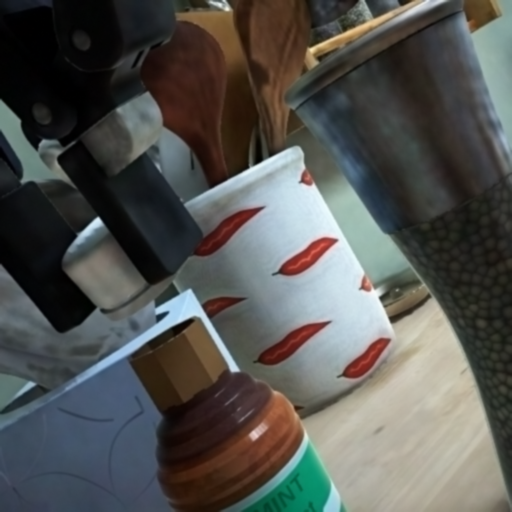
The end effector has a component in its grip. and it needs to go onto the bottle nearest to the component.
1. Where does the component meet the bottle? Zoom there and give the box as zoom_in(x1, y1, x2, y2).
zoom_in(100, 170, 320, 390)
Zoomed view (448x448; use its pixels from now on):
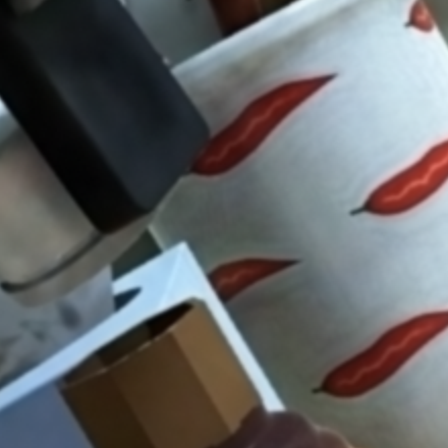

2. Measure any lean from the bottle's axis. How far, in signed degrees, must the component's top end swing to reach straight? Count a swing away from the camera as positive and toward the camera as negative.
+14.9°

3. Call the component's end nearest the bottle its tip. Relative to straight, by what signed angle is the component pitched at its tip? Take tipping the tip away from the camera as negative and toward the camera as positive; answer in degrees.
-14.9°

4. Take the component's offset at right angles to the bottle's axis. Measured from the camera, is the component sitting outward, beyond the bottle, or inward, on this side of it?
Inward

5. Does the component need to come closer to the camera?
No.

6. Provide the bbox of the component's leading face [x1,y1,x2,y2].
[15, 142, 189, 309]

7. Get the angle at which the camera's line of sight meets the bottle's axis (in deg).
81.8°

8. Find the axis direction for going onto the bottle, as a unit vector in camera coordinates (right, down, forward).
[0.49, 0.86, 0.11]

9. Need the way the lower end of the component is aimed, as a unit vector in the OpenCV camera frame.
[0.61, 0.70, 0.39]

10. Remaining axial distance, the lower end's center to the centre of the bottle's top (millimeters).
17 mm

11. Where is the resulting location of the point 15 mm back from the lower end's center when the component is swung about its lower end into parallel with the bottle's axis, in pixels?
(42, 123)

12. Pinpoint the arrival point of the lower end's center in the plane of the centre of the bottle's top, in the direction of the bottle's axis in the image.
(166, 330)

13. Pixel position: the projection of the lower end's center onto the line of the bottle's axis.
(66, 239)

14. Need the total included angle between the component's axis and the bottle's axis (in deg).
19.7°
